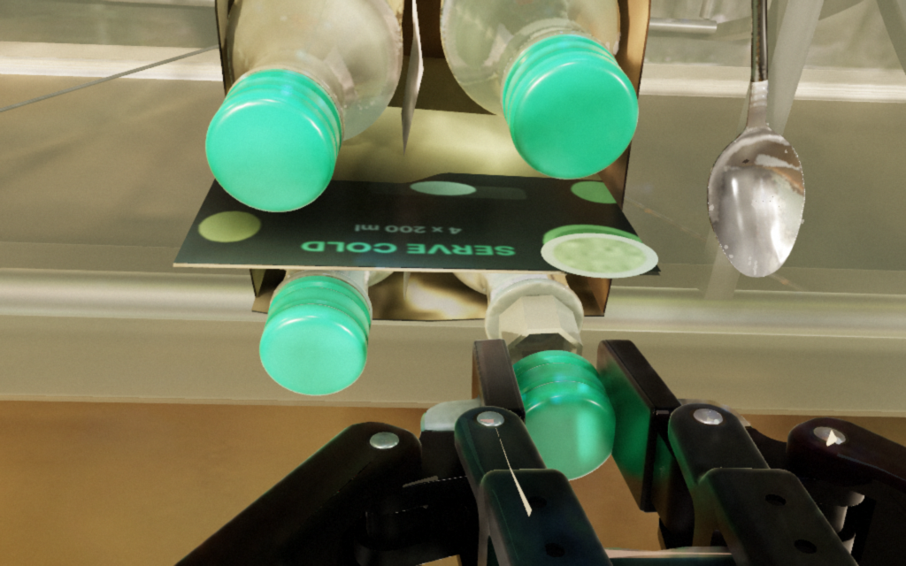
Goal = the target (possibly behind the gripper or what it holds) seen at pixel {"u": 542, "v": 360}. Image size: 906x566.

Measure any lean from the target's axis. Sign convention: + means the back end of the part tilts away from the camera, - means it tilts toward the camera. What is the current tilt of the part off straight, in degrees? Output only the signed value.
-5

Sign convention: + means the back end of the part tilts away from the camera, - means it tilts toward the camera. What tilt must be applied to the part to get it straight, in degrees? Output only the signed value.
+5

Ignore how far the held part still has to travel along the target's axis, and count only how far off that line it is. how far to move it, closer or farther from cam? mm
closer, 4 mm

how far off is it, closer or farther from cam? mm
farther, 4 mm

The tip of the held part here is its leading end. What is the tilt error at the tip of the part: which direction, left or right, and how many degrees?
Left, 2°

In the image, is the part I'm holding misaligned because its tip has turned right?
No

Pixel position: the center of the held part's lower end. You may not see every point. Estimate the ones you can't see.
(548, 393)

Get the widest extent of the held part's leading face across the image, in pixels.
108

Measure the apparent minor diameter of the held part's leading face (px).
86

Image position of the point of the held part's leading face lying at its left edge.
(496, 405)

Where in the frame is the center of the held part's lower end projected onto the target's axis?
(547, 382)

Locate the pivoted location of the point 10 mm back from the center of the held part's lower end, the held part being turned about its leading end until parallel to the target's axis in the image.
(555, 423)

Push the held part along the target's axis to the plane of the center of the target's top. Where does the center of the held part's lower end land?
(543, 371)
